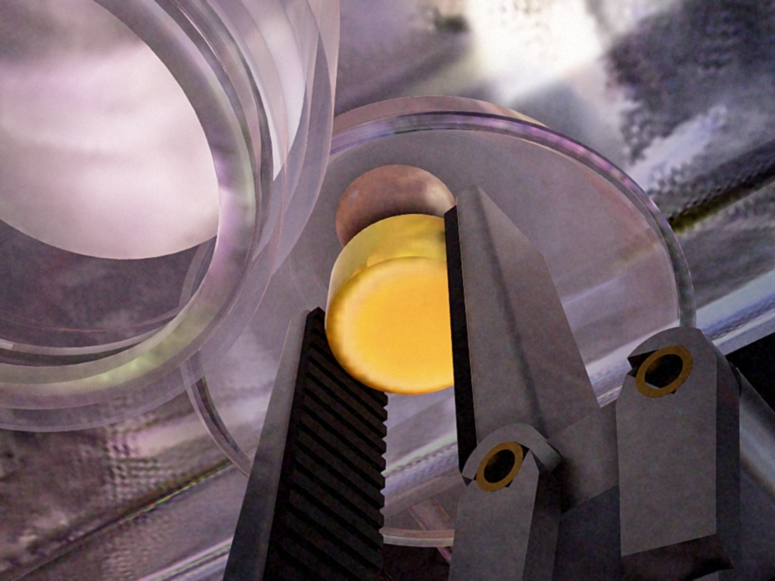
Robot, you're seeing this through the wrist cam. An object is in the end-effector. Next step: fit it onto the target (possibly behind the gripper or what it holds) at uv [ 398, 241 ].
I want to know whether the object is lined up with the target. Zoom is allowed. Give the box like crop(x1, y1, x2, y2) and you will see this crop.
crop(280, 120, 530, 370)
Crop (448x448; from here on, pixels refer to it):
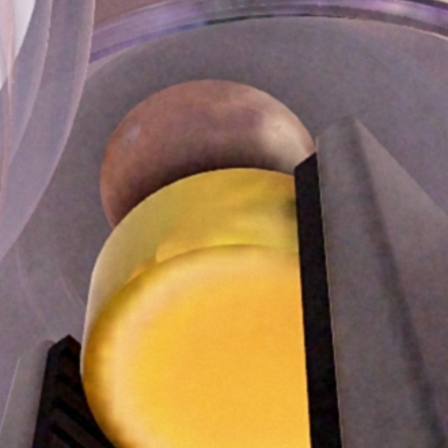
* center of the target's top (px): [212, 217]
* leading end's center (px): [236, 295]
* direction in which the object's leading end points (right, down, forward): [-0.02, -0.58, 0.82]
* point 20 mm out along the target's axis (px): [217, 308]
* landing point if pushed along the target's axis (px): [234, 271]
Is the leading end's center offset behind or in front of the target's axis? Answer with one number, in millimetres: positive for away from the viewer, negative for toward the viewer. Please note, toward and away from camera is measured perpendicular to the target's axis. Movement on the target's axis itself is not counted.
6.7
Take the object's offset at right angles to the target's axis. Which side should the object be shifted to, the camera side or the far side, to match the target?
The camera side, 6.7 mm.
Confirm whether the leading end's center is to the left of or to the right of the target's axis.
right
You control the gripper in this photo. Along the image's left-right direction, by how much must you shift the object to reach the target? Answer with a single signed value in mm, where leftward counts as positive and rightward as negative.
+2.0 mm
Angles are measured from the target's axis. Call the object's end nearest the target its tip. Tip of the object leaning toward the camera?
Yes
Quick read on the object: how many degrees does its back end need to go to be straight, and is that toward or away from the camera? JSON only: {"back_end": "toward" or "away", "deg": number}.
{"back_end": "toward", "deg": 6}
